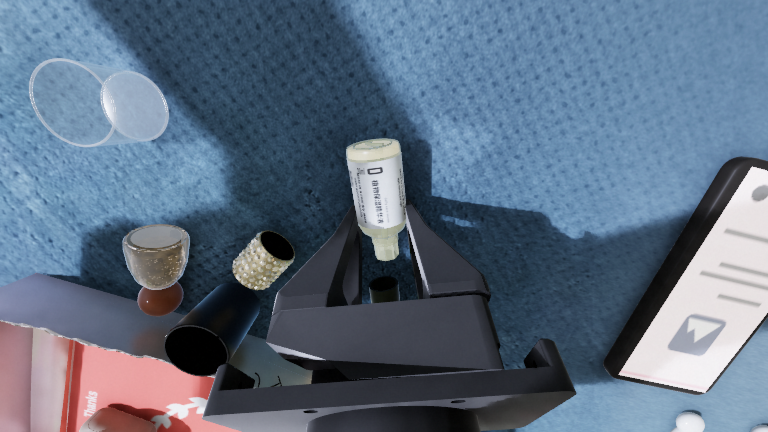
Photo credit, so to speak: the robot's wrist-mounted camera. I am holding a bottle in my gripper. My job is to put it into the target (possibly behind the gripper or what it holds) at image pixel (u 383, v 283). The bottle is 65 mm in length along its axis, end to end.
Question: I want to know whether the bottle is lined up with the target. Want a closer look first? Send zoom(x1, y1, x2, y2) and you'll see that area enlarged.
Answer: zoom(300, 160, 450, 310)
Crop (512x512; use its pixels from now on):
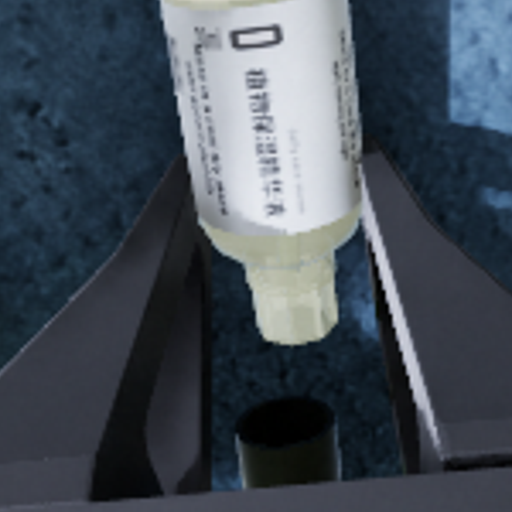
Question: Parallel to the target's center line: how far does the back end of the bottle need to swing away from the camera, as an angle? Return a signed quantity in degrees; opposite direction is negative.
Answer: 7
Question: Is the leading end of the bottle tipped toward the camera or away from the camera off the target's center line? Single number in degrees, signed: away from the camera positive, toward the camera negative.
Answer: 7
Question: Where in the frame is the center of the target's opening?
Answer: (284, 422)
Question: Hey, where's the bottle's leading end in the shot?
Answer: (297, 322)
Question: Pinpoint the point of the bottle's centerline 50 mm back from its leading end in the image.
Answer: (260, 42)
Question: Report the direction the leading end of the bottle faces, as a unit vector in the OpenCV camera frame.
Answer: [0.12, 0.90, 0.42]
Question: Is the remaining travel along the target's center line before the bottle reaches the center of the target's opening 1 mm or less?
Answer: no
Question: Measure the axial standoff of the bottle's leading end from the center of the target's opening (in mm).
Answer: 19.8 mm
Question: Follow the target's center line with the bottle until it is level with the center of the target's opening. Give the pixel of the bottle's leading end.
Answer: (310, 423)
